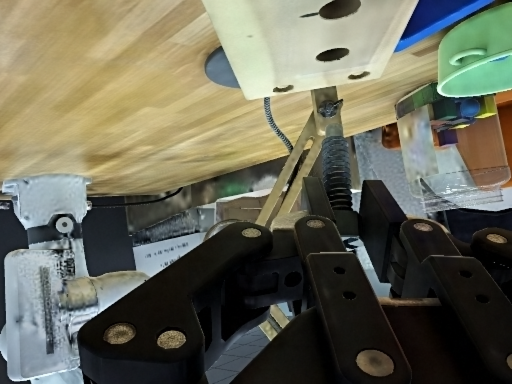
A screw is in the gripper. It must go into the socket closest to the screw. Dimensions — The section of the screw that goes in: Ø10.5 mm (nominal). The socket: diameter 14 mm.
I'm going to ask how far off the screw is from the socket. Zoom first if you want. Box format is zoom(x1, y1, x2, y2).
zoom(220, 20, 460, 260)
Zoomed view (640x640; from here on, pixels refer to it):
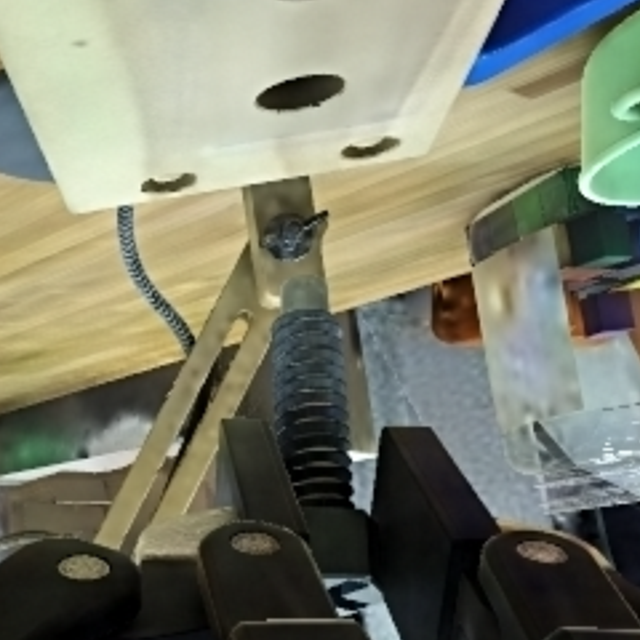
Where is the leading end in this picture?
x=303, y=286
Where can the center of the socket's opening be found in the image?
x=300, y=94
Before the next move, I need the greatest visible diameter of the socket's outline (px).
91
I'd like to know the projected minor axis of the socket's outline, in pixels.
32
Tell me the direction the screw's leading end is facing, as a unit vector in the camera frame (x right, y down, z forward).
[0.03, -0.91, 0.42]
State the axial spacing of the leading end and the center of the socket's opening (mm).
30.1
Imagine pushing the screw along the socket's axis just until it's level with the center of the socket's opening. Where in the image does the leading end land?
x=274, y=103
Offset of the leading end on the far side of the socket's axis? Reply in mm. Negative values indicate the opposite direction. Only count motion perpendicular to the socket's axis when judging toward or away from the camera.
1.6
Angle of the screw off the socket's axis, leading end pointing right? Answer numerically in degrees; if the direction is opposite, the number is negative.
5
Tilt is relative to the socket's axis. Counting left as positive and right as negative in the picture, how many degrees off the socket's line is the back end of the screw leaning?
5°
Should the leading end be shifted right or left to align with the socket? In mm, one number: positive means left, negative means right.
-4.2
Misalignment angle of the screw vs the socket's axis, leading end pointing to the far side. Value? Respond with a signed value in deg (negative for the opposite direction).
21
